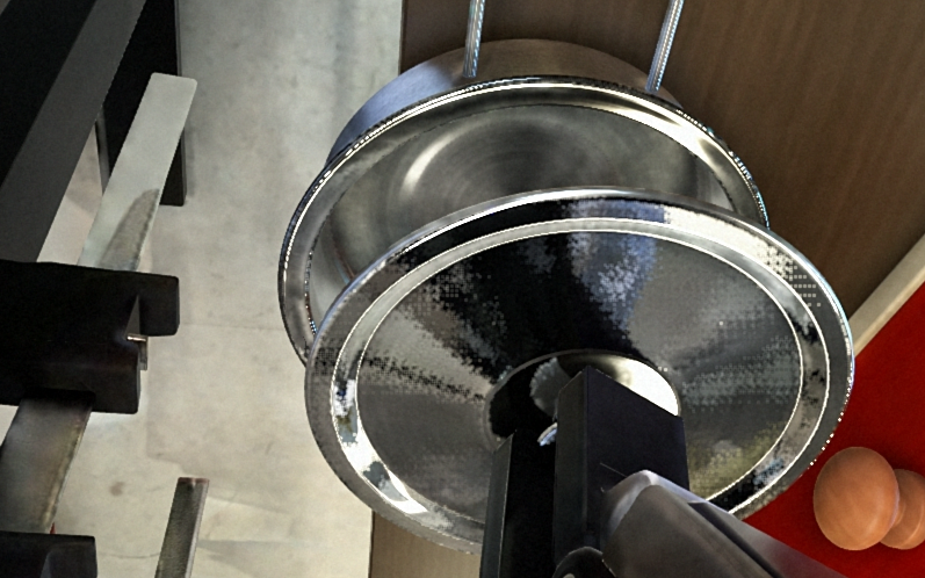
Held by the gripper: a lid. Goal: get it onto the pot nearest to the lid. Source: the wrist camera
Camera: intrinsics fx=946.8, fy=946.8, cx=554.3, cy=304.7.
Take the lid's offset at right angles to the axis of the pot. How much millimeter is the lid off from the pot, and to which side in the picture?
6 mm to the right
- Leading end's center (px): x=580, y=403
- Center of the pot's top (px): x=531, y=300
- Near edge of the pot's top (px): x=488, y=82
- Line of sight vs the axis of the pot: 41.9°
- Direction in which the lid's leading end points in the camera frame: [-0.05, -0.67, 0.74]
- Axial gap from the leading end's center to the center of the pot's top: 30 mm
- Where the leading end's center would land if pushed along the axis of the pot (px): x=558, y=296
